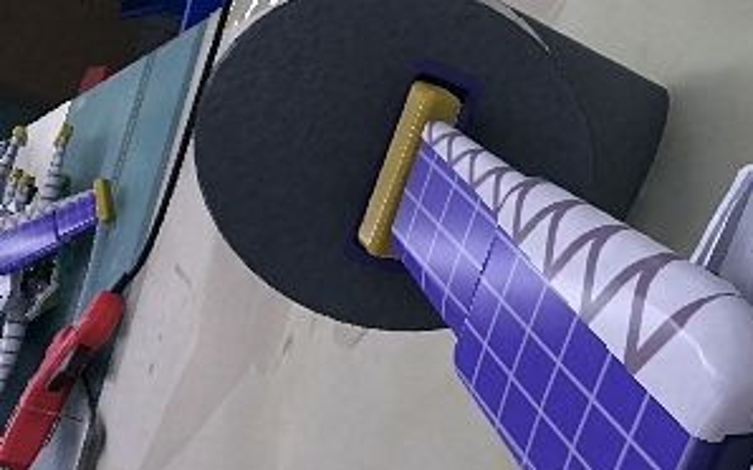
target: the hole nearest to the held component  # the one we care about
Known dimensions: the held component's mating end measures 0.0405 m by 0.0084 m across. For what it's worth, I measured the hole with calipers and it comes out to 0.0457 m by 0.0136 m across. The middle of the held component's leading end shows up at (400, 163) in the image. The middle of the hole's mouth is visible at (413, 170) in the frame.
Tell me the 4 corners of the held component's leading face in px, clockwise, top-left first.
(412, 77), (446, 88), (389, 243), (353, 238)
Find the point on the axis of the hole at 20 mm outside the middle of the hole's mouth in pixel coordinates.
(409, 194)
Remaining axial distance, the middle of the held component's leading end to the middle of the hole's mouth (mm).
2.6 mm
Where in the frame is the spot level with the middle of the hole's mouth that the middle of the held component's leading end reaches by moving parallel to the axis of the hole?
(400, 160)
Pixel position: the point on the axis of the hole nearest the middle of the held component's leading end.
(412, 173)
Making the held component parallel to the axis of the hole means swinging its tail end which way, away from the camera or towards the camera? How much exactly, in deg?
towards, 4°
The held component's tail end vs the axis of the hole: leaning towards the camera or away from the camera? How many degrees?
away, 4°
